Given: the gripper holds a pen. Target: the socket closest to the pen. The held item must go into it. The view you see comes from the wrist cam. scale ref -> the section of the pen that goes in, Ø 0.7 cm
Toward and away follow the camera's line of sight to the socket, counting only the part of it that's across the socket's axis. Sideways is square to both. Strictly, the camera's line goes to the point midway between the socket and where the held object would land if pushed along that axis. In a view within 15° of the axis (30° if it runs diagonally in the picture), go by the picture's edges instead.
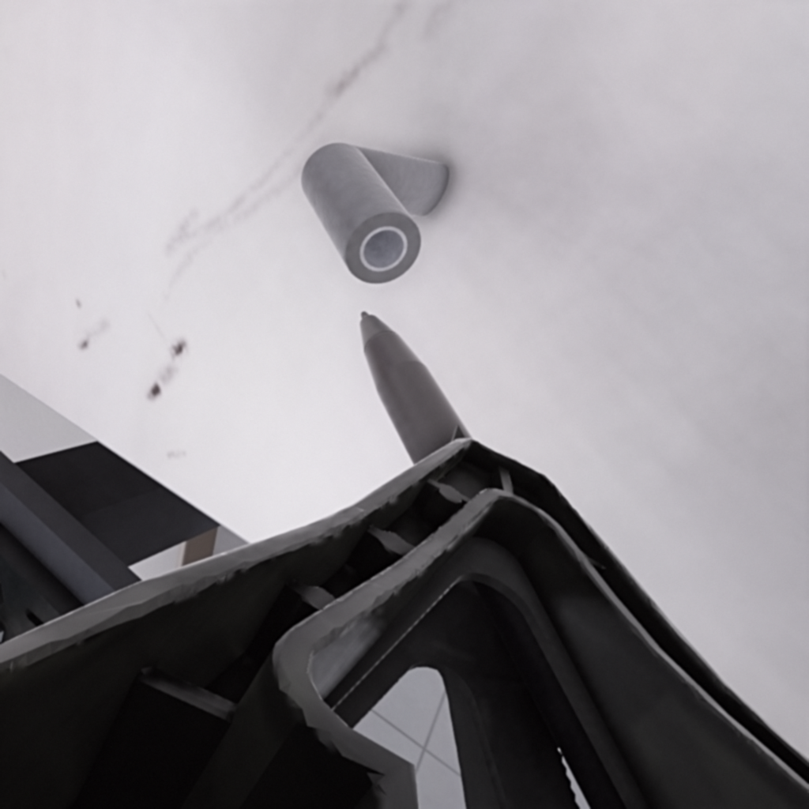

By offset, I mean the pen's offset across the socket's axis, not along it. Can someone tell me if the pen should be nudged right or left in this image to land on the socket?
It should be nudged right.
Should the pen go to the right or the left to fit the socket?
It should go to the right.
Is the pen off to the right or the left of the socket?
It's off to the left.
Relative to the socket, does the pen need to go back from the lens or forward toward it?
Forward toward the lens, 1.2 mm.
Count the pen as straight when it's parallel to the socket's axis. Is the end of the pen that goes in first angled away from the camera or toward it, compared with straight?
away
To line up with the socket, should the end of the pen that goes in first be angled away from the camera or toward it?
toward
